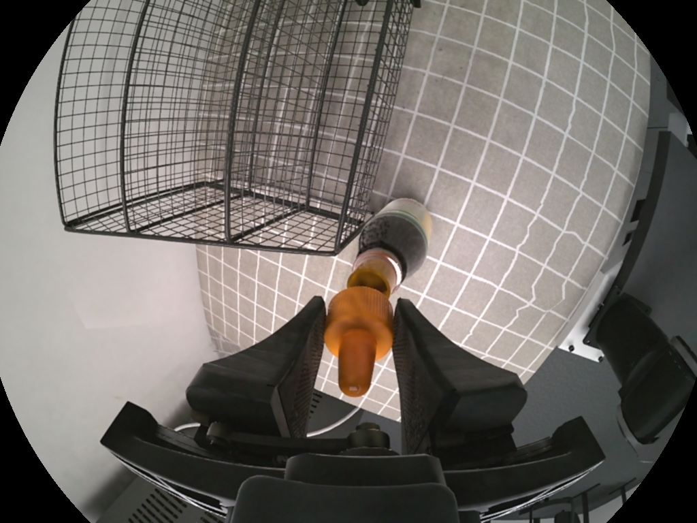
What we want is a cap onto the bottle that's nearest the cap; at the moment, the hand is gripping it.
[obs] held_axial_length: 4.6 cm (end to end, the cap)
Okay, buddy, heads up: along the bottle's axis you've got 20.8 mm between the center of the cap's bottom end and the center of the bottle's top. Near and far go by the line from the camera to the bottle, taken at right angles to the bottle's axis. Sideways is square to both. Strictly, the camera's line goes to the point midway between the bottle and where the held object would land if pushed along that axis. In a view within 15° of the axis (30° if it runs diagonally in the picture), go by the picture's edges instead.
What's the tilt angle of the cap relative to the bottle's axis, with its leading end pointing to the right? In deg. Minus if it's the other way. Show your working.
Leading end at (360, 313)
30 mm back along its center line: (356, 360)
If it were straight, that would be at (336, 355)
The difference has a component of 18.9 px to the right
At about 2.56 px/mm, that's 18.9 / 2.56 = 7.4 mm
Its rear end leans asin(7.4 / 30) = 14° that way, so its leading end points to the left
So: -14
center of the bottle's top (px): (368, 289)
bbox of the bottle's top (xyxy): [346, 268, 390, 308]
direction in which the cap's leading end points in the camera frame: [0.09, -0.44, 0.90]
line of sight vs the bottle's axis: 33 degrees
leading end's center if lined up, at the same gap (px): (356, 309)
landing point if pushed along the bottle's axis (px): (371, 293)
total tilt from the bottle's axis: 15 degrees
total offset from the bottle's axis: 2.9 mm
